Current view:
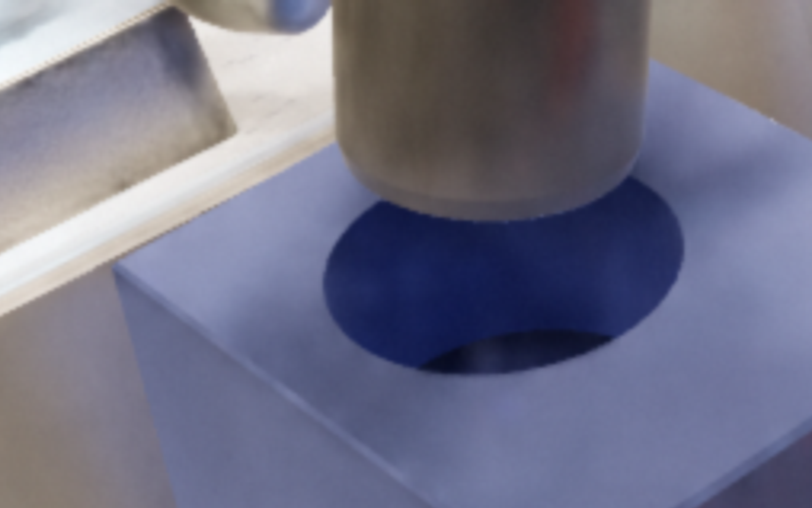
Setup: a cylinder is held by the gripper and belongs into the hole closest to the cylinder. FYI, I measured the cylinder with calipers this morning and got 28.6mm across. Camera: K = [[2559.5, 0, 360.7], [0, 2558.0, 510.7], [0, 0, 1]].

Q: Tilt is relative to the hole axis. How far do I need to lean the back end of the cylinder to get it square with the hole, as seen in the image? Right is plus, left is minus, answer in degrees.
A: -8°
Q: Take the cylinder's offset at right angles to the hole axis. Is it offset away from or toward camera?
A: Away
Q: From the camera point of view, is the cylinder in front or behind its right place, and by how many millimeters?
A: Behind, 10.5 mm
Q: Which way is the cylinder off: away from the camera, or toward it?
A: away
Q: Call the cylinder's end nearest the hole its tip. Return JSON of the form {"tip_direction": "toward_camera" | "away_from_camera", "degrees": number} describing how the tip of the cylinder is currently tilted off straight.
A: {"tip_direction": "toward_camera", "degrees": 5}
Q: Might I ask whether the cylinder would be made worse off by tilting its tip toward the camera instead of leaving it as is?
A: Yes
